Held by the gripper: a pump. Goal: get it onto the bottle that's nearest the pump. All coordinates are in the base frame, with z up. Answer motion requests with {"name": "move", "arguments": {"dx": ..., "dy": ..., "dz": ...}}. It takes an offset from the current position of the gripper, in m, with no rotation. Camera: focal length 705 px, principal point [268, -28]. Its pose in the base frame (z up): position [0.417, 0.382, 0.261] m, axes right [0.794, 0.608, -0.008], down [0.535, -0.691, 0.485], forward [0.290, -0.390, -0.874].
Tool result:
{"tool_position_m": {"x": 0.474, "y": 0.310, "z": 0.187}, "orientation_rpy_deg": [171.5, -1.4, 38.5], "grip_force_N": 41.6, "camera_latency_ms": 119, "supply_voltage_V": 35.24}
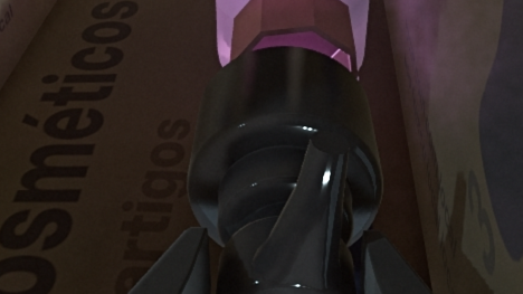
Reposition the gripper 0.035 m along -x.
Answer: {"name": "move", "arguments": {"dx": -0.035, "dy": 0.000, "dz": 0.000}}

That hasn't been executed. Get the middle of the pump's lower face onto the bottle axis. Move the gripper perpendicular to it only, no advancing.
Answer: {"name": "move", "arguments": {"dx": 0.002, "dy": 0.002, "dz": 0.000}}

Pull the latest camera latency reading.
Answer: 119 ms
